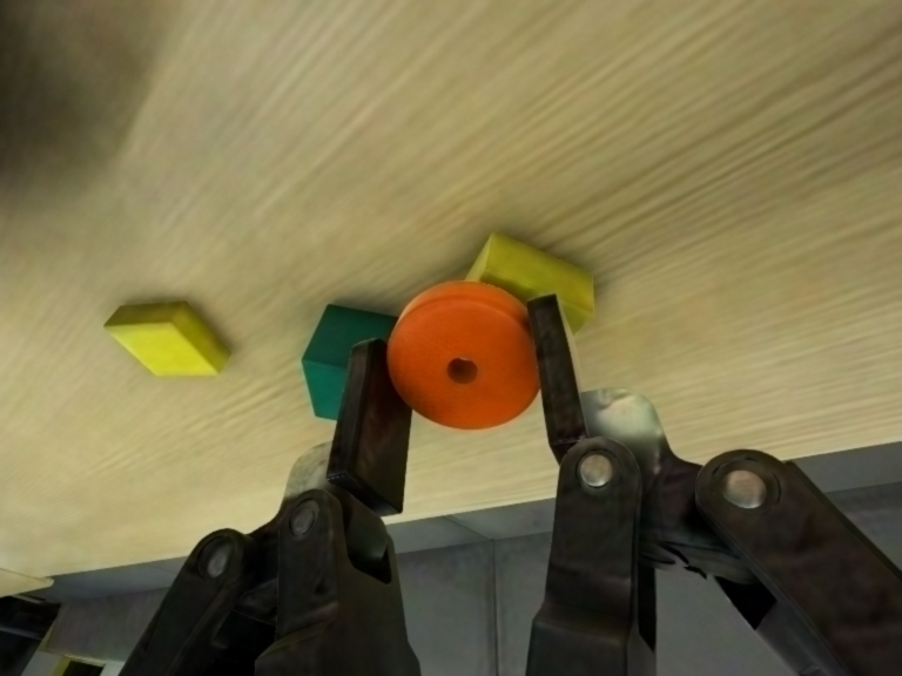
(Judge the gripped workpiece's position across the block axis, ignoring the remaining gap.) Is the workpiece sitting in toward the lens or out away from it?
in
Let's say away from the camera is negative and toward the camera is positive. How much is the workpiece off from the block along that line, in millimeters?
+4.9 mm
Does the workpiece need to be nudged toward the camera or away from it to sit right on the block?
Away from it
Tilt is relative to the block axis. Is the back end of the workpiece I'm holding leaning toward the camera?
Yes.
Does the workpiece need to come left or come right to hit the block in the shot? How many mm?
Right, 10.9 mm
